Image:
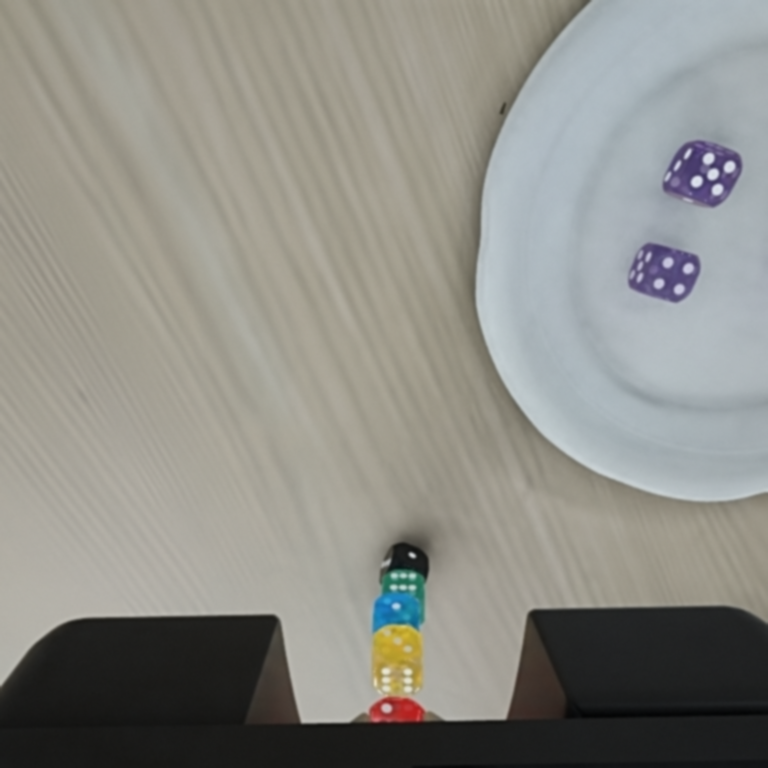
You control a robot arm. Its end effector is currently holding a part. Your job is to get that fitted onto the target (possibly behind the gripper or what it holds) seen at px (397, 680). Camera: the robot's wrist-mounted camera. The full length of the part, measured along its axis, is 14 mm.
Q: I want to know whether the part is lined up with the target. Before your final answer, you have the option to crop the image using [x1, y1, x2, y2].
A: [340, 610, 470, 740]
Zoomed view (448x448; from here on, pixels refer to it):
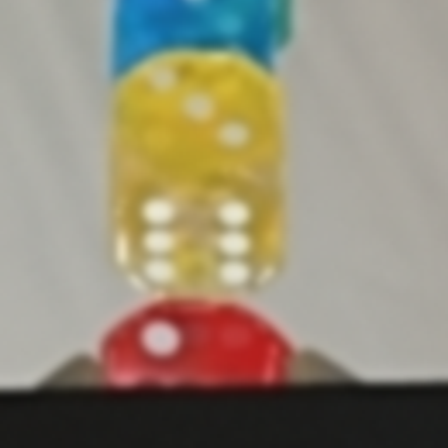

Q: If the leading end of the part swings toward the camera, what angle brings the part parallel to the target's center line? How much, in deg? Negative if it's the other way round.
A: -2.0

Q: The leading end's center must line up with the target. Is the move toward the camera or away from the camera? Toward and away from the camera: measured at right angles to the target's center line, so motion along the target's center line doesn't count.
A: toward

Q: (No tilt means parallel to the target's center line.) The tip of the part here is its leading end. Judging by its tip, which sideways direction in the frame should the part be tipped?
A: Right
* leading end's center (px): (192, 361)
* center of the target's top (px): (196, 243)
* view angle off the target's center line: 46.1°
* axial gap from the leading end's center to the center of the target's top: 0.0102 m
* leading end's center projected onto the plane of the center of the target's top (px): (195, 249)
